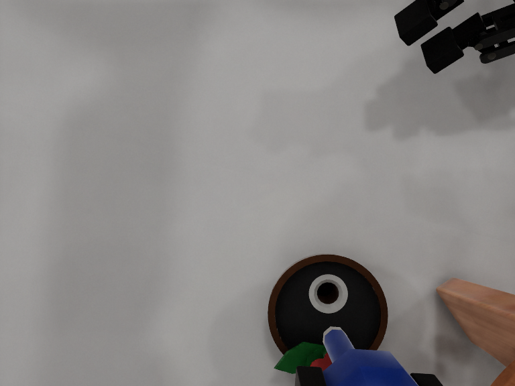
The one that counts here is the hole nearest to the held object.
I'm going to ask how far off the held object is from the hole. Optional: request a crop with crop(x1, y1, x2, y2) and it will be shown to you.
crop(240, 246, 380, 386)
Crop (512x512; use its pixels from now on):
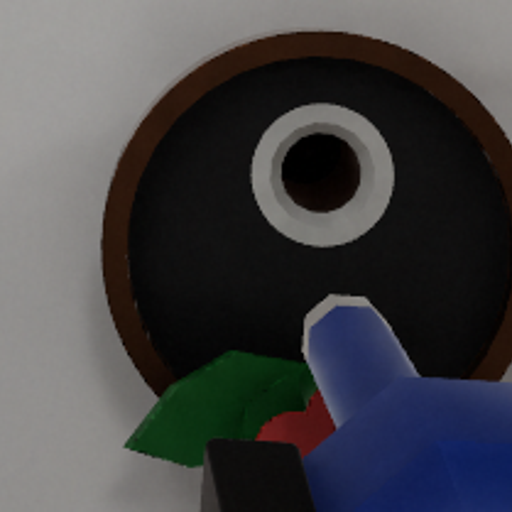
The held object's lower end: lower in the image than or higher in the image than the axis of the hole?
Lower
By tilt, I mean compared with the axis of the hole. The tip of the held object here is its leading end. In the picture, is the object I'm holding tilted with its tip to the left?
Yes
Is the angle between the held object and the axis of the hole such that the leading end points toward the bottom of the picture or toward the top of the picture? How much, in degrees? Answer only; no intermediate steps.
Up, 6 degrees
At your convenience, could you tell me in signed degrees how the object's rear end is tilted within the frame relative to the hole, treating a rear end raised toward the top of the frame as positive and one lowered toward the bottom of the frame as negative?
-6°
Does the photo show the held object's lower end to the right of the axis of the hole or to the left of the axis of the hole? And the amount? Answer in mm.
Left, 3.9 mm
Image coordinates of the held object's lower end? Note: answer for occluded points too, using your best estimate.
(340, 329)
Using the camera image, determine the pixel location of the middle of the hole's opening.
(322, 175)
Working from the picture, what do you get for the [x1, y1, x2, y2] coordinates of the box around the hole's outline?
[274, 126, 371, 223]
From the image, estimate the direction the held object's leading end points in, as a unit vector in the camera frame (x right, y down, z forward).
[-0.03, -0.06, 1.00]
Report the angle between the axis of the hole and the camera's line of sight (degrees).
9 degrees
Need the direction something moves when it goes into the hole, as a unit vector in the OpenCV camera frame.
[0.04, 0.04, 1.00]
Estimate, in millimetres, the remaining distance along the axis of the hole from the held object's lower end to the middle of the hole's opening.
Can't tell exactly from nearly end-on: about 61 to 95 mm. A look from the side would help.
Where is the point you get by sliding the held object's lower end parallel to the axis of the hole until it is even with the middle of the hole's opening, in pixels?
(297, 235)
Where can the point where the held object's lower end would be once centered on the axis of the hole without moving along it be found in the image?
(372, 252)
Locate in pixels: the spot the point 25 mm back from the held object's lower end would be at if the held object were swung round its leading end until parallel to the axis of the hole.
(362, 376)
